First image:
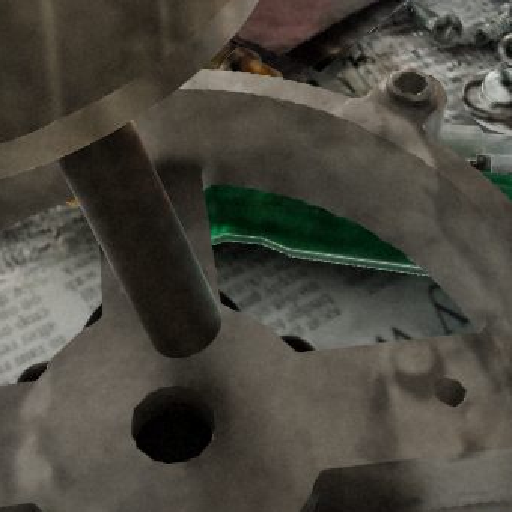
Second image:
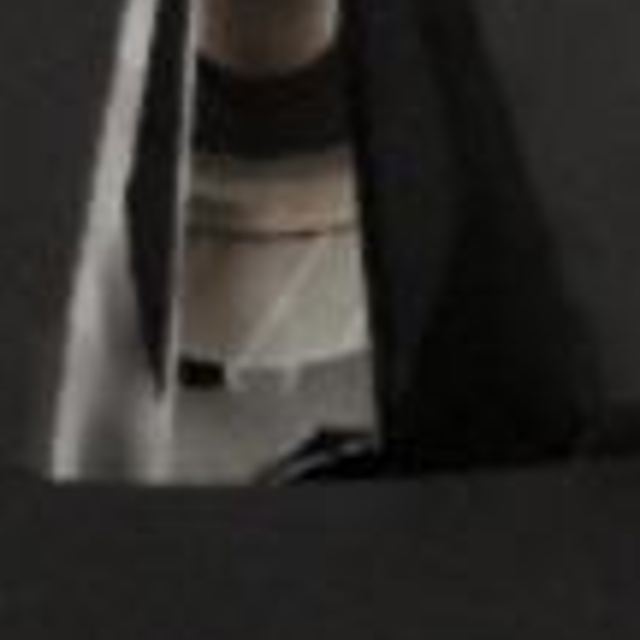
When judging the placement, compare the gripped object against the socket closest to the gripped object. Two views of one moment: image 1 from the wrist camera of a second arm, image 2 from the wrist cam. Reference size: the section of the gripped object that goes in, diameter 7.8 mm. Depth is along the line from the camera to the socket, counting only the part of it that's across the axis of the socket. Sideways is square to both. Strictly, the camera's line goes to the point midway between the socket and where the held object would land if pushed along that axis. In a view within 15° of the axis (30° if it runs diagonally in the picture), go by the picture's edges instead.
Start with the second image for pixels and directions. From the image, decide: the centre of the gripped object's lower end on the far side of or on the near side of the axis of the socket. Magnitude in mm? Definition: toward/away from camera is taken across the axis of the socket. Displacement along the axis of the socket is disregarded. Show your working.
The second image: leading end at (261, 374), socket at (203, 357)
The first image: leading end at (186, 326), socket at (172, 423)
Let g be the gap along the axis, d the offset away from the second image's camera, and s the offset to the right in the second image
s ≈ 4.1 mm
In the second image it looks -5.4 mm out along the axis: 0.3 g + 0.95 d - 0.03 s = -5.4
In the first image it looks 9.0 mm out along the axis: 0.53 g - 0.59 d + 0.6 s = 9.0
Solving: g = 4.6 mm, d = -7.0 mm
=> Near side, 7.0 mm
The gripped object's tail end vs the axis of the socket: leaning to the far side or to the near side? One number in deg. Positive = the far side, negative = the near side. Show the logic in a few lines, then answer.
Leading end at (261, 374)
50 mm back along its center line: (262, 126)
If it were straight, that would be at (171, 248)
The difference has a component of 65.5 px to the far side
At about 10.06 px/mm, that's 65.5 / 10.06 = 6.5 mm
Its tail end leans asin(6.5 / 50) = 7° that way, so its leading end points to the near side
=> 7
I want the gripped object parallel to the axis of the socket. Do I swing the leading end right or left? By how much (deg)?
Right, 15°
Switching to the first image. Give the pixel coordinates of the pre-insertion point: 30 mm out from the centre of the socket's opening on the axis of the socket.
(156, 216)
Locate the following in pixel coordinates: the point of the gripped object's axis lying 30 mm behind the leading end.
(77, 106)
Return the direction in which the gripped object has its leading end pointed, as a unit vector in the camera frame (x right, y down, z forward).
[0.32, 0.81, 0.49]
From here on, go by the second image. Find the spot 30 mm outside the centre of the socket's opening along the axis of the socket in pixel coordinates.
(148, 289)
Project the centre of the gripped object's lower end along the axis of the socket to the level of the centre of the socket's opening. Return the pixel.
(267, 382)
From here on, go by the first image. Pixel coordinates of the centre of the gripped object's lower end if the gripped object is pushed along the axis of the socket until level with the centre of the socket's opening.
(187, 353)
